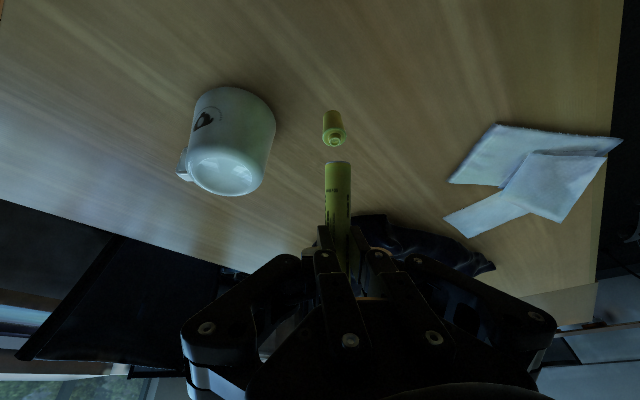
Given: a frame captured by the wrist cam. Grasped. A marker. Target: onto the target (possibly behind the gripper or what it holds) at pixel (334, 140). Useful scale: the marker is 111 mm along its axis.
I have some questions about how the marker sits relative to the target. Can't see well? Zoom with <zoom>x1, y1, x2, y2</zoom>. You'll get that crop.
<zoom>280, 130, 380, 230</zoom>
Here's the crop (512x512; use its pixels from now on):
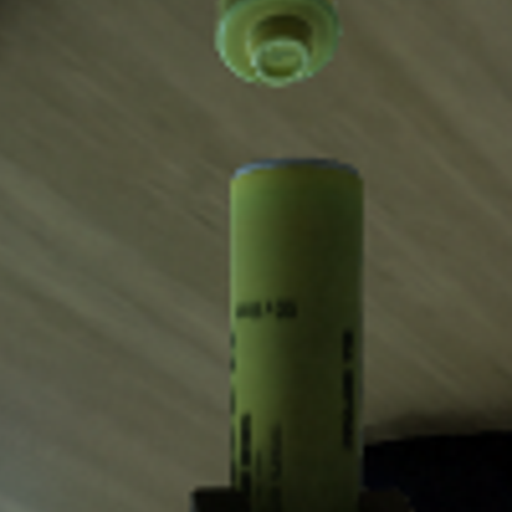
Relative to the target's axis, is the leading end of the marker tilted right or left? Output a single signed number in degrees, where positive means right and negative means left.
7.2
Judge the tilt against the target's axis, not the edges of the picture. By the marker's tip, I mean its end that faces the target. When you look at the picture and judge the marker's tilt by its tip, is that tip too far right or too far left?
The tip is too far right.
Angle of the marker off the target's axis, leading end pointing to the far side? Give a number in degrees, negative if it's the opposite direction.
-28.4
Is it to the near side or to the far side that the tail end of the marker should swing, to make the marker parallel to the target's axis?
near side
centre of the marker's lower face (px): (296, 174)
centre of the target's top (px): (281, 53)
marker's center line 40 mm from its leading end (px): (295, 465)
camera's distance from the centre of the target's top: 20.1 cm
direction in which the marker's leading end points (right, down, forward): [0.01, -0.99, 0.13]
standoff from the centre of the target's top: 24.5 mm
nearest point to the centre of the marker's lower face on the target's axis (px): (296, 172)
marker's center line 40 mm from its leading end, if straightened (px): (327, 414)
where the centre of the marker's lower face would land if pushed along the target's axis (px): (281, 55)
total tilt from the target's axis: 29.3 degrees
